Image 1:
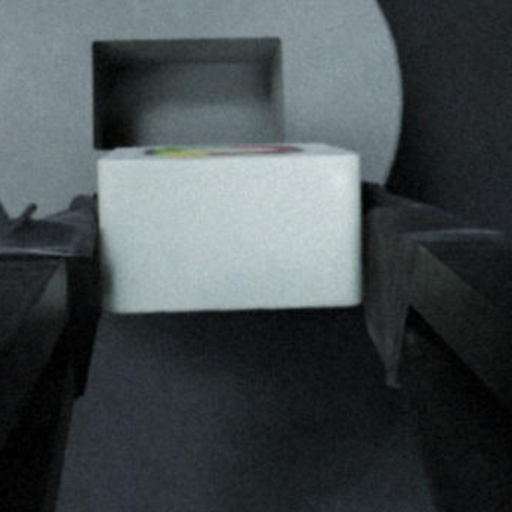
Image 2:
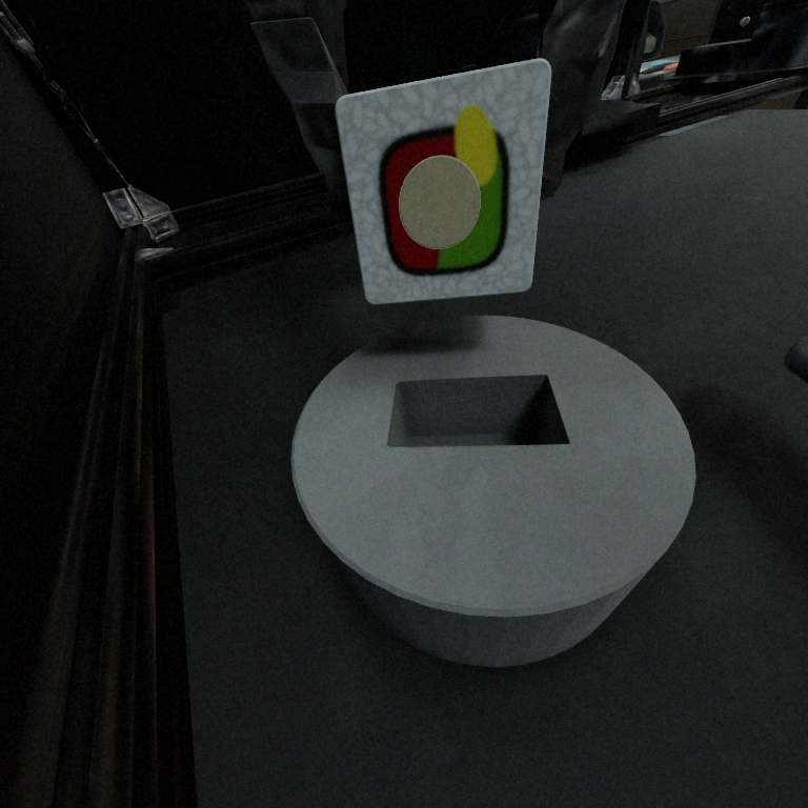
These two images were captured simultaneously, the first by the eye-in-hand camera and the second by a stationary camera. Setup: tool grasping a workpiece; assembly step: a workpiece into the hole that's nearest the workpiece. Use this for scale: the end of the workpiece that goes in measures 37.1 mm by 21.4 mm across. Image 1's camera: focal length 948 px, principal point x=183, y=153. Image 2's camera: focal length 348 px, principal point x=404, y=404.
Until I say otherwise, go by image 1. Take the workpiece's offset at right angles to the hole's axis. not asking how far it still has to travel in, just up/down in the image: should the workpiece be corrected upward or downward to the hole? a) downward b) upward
b
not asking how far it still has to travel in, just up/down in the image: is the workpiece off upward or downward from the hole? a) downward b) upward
a
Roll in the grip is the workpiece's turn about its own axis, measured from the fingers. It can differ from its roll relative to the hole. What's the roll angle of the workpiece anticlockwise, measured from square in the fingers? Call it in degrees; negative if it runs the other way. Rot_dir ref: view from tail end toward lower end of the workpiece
0.8
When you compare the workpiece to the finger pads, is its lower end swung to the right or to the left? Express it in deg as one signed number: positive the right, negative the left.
-0.2
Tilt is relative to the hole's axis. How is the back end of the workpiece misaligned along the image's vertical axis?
Tilted down
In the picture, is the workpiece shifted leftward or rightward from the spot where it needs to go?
It's shifted rightward.
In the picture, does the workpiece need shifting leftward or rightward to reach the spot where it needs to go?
It needs shifting leftward.
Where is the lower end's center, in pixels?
x=220, y=203
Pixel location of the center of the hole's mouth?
x=188, y=93
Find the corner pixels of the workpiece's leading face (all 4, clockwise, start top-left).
x=116, y=147, x=323, y=142, x=324, y=258, x=119, y=263
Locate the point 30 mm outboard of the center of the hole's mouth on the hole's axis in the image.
x=190, y=58
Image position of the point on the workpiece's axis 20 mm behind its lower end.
x=227, y=218
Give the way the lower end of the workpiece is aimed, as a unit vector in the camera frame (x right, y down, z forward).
[-0.01, -0.06, 1.00]
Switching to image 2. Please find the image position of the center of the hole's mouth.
x=471, y=408
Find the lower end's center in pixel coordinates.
x=446, y=288
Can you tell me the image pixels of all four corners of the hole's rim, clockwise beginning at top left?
x=396, y=381, x=547, y=374, x=570, y=444, x=386, y=447
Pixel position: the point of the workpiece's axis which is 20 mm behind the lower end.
x=441, y=194
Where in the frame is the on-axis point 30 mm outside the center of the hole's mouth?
x=472, y=287
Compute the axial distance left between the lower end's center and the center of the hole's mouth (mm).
18.9
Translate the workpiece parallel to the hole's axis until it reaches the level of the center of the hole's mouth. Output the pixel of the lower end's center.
x=449, y=350
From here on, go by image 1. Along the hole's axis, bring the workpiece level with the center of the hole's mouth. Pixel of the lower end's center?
x=216, y=210
